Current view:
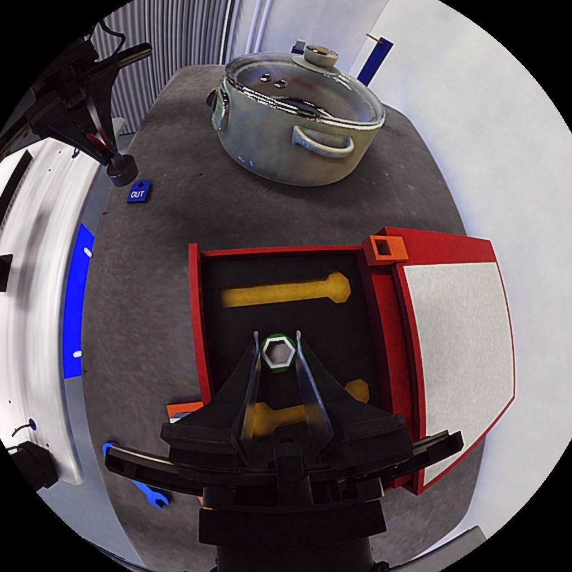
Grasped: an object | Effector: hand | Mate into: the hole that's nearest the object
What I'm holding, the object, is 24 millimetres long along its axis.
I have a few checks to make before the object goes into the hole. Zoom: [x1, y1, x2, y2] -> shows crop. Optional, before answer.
[230, 300, 330, 400]
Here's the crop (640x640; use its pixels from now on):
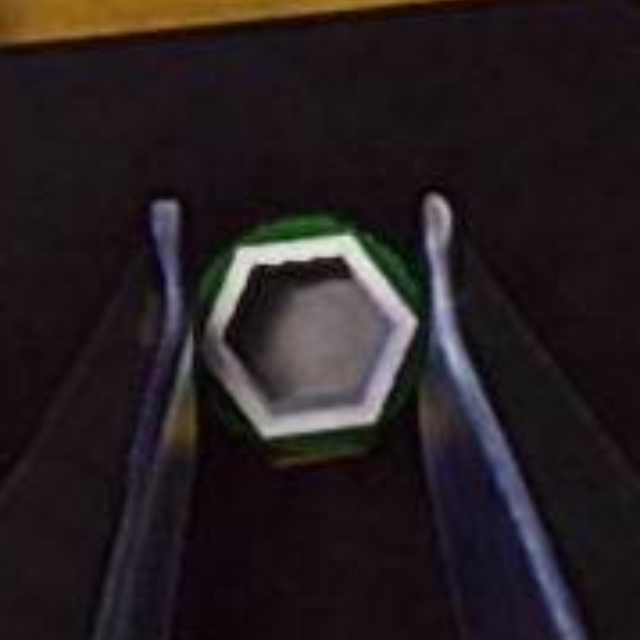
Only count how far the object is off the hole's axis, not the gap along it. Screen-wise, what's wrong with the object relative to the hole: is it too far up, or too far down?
It's too far up on the screen.
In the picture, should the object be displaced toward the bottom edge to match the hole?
Yes
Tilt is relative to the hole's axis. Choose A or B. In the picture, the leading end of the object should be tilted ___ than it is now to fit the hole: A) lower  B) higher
A
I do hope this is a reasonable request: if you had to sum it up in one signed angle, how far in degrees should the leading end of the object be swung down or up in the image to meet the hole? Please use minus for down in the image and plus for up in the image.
-5°
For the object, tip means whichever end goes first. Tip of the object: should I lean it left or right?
Left.
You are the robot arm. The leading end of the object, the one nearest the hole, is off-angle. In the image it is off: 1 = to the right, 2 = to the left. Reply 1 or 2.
1
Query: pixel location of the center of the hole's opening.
(305, 353)
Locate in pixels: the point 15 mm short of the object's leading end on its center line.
(303, 325)
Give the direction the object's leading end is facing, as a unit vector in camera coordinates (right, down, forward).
[-0.08, 0.17, 0.98]
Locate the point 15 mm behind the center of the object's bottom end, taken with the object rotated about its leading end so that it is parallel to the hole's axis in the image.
(328, 311)
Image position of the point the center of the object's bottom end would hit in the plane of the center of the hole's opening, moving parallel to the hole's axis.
(286, 308)
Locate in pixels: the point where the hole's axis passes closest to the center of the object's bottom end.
(317, 356)
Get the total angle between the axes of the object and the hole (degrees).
11
